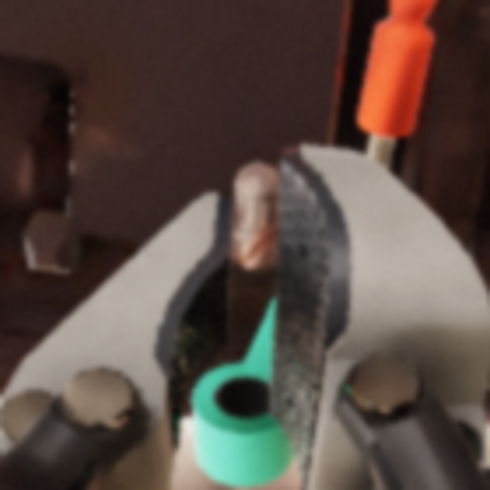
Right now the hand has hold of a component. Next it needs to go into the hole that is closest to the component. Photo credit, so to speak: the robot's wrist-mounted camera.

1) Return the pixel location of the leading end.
[257, 253]

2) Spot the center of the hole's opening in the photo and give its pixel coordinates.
[245, 396]

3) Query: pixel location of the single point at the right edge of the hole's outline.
[273, 397]

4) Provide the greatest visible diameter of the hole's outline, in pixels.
57 px

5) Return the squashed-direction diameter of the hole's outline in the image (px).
38 px

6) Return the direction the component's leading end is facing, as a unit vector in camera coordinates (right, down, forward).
[0.00, 0.75, 0.66]

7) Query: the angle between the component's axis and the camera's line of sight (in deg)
36.5°

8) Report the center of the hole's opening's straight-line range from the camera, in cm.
15.8 cm

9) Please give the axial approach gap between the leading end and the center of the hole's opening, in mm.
33.6 mm

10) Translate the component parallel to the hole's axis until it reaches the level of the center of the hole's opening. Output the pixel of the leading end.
[255, 391]

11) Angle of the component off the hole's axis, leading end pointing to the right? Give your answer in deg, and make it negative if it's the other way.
0.0

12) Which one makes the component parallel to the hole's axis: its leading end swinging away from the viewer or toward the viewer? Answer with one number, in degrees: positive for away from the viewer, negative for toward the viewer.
-19.9

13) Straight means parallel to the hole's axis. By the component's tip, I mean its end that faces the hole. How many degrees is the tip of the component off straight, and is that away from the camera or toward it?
19.9°, away from the camera
